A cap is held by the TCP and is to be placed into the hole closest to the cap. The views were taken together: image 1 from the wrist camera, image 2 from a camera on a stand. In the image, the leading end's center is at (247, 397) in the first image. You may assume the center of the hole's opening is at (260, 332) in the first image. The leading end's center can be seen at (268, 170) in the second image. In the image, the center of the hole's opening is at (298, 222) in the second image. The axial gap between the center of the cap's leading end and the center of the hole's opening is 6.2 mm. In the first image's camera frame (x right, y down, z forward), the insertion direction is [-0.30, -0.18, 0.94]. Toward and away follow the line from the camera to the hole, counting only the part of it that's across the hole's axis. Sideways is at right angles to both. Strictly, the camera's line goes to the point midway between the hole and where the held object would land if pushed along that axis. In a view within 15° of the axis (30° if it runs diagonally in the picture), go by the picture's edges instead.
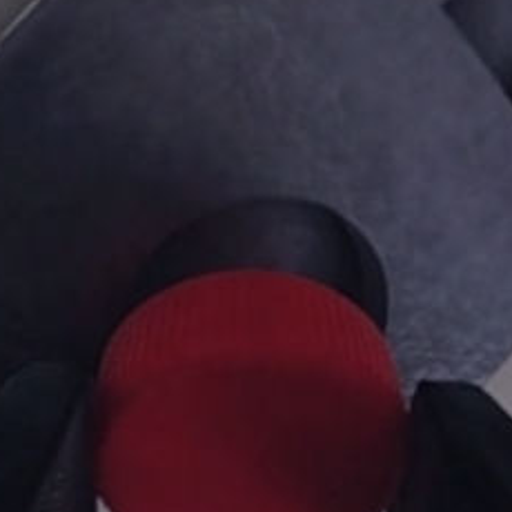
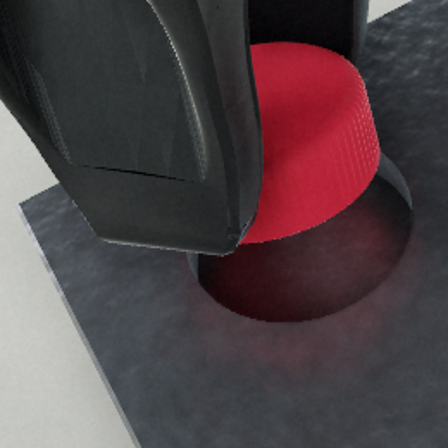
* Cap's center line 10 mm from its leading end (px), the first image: (249, 465)
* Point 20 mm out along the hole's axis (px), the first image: (332, 432)
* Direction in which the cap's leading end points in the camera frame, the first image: [-0.02, -0.31, 0.95]
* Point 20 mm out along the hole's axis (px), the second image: (268, 130)
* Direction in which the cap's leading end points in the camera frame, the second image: [0.18, 0.82, 0.54]
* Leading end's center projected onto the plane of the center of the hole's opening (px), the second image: (277, 198)
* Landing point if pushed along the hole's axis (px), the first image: (230, 368)
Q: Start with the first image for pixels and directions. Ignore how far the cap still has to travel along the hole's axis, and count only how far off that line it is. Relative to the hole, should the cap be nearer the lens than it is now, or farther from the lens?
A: Nearer
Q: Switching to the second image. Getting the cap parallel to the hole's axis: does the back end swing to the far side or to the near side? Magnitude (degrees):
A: 17.0° to the near side
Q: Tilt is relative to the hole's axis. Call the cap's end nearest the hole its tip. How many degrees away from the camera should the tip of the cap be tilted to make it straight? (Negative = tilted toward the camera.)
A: 17.0°
